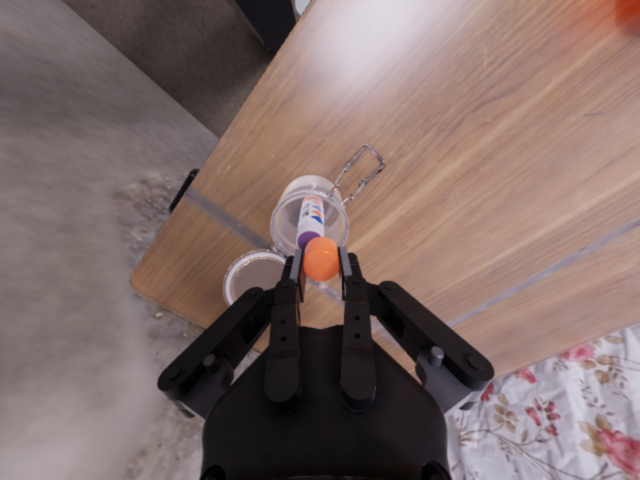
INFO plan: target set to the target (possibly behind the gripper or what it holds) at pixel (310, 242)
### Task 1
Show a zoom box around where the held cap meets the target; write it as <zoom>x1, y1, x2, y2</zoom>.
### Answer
<zoom>260, 200, 360, 300</zoom>
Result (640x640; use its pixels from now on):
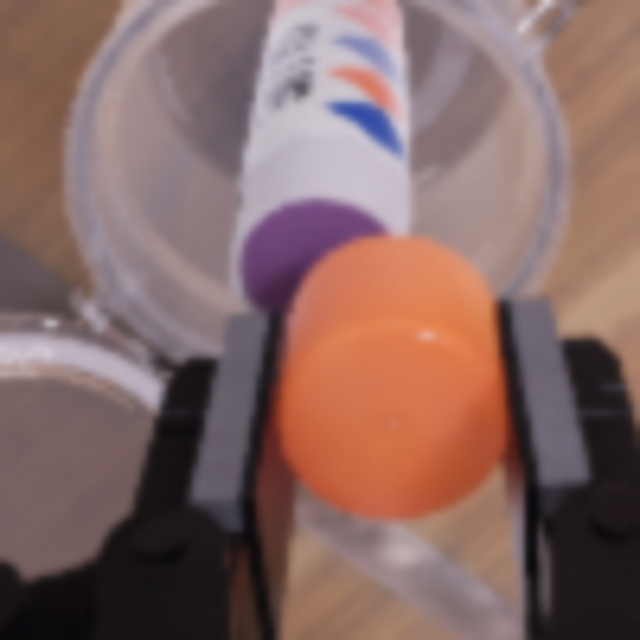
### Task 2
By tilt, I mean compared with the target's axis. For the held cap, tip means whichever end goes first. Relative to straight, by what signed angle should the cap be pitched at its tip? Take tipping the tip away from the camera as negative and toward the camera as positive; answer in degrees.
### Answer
+6°
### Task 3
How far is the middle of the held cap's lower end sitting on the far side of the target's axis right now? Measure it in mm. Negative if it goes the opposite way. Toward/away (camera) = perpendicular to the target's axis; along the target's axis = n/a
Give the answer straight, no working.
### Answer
0.1
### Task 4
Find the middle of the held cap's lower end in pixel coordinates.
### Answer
(393, 329)
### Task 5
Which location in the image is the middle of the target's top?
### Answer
(320, 272)
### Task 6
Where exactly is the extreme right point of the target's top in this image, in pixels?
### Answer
(410, 275)
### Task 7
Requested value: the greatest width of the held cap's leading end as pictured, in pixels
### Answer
207 px
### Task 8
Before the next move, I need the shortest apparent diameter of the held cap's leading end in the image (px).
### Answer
184 px
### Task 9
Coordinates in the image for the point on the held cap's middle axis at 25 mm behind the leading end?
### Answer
(393, 429)
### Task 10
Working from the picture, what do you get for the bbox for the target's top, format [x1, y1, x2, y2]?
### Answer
[230, 194, 409, 346]
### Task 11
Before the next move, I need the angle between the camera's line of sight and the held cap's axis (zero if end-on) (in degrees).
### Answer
27 degrees
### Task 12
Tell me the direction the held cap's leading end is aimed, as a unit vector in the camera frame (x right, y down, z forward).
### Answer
[0.01, -0.41, 0.91]
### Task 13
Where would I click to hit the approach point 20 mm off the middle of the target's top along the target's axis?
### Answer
(314, 353)
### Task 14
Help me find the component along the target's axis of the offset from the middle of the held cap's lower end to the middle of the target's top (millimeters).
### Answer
13.9 mm
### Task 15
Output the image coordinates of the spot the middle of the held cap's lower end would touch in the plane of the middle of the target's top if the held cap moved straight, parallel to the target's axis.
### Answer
(392, 275)
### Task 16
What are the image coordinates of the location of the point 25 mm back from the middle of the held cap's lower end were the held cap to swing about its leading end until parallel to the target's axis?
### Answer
(396, 448)
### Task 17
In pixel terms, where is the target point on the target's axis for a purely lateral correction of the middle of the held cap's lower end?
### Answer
(316, 327)
